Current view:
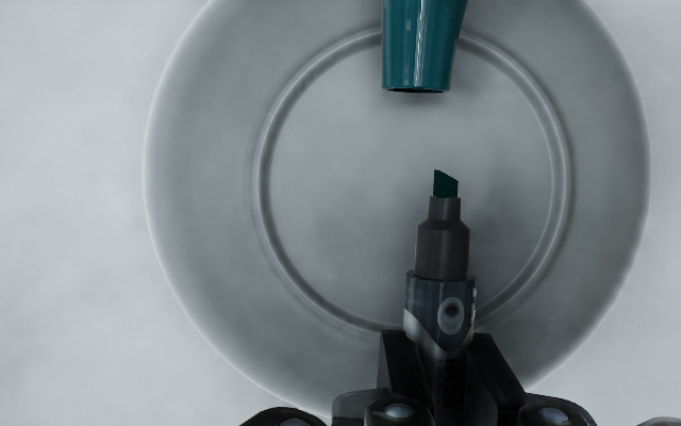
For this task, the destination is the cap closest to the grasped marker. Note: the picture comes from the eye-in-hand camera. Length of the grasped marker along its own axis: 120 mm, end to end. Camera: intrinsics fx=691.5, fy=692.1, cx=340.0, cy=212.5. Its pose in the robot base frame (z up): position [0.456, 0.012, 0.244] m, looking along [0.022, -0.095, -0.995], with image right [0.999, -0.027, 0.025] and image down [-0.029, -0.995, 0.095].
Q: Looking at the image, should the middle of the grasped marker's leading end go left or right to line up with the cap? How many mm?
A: Left, 7 mm
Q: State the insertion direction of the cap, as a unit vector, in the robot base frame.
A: [0.07, 1.00, 0.02]
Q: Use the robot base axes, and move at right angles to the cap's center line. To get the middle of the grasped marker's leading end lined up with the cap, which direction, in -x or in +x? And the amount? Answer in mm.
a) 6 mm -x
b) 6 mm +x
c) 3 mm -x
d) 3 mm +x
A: a
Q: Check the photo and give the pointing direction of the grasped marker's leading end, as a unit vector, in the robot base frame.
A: [0.06, 1.00, 0.01]
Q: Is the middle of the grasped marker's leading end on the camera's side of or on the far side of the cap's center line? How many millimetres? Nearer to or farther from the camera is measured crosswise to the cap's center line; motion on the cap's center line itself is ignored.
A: Unclear from this view: somewhere between 16 mm to the camera's side and 1 mm to the camera's side. I'd look again from closer, or from another side.
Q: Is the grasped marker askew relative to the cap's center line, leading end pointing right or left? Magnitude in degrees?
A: Left, 1 degree
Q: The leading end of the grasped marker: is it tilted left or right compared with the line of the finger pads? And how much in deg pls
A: 0 degrees
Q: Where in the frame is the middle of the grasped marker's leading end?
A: (443, 170)
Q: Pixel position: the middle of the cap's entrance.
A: (415, 90)
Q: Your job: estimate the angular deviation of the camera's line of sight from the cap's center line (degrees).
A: 86 degrees
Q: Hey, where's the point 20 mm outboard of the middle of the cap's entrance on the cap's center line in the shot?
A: (410, 174)
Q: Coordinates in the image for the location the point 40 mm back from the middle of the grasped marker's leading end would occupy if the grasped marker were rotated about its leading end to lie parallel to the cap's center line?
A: (432, 340)
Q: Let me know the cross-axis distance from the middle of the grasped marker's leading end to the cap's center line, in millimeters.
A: 11 mm
